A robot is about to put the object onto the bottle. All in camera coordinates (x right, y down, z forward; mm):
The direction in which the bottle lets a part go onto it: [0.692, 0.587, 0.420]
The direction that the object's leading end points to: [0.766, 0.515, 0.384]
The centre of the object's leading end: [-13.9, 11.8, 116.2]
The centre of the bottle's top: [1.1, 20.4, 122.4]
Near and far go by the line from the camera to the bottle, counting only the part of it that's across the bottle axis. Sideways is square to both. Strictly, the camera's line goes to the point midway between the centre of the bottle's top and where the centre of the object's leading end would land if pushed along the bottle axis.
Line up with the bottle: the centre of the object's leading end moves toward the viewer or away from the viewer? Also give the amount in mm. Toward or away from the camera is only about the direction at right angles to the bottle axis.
Toward, 2 mm
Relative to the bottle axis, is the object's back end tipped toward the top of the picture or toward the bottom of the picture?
Down
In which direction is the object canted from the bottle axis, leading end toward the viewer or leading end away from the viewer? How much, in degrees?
Toward, 3°
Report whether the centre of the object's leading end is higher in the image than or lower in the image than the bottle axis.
Lower
